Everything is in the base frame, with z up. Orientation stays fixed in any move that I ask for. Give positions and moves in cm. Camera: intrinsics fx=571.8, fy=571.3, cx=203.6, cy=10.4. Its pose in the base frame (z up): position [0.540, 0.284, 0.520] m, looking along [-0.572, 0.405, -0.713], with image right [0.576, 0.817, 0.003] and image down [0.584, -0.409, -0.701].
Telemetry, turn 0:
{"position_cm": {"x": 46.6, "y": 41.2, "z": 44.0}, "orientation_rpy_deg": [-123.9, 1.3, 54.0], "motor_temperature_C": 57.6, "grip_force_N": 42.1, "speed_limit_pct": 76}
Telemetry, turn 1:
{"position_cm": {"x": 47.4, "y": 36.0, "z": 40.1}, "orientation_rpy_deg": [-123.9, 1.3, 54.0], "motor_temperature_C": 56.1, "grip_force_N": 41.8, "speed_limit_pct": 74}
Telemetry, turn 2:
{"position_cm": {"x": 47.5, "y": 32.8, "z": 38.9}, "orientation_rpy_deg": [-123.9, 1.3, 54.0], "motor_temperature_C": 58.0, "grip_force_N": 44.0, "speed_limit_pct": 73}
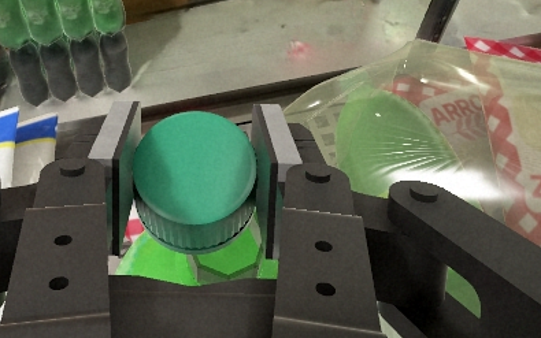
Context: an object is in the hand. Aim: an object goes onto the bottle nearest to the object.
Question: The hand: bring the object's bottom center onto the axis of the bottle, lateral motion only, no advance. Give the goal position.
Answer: {"x": 47.7, "y": 33.8, "z": 38.9}
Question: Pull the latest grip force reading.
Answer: 44.0 N
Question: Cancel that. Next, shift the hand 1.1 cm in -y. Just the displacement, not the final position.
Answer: {"x": 0.0, "y": -1.1, "z": 0.0}
